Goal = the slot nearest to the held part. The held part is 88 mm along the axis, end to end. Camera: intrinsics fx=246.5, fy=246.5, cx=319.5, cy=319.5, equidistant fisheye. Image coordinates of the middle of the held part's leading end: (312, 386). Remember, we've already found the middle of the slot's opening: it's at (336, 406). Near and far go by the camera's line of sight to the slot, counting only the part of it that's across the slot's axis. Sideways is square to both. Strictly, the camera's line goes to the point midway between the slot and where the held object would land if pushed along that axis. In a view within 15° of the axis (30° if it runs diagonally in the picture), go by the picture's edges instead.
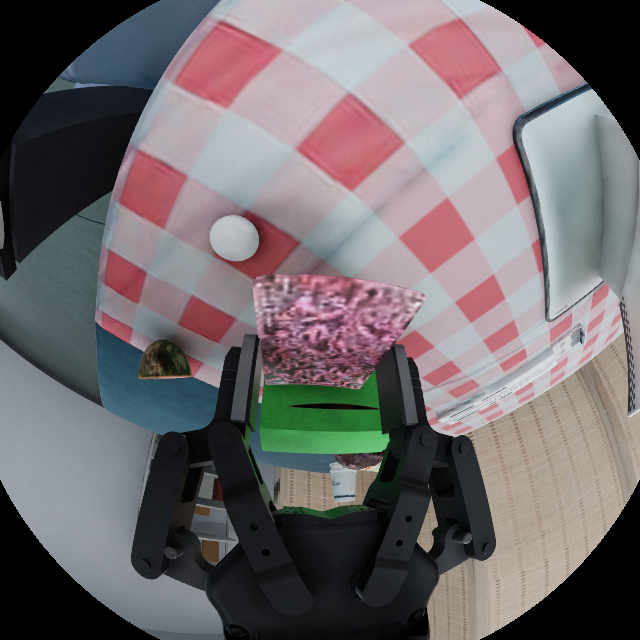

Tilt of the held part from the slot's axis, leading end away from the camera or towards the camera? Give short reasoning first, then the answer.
If it were straight, the held part would be seen about 30° from end-on
It's seen about 22° from end-on
Its back end leans 30 - 22 = 8° towards the camera, so its leading end points away from the camera
Answer: Away

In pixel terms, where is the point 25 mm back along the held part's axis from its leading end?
(318, 369)

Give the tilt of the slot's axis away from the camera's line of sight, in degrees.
28

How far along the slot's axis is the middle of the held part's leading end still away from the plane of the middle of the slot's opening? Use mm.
17.4 mm

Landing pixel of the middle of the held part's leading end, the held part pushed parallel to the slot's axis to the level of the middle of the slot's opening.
(308, 398)
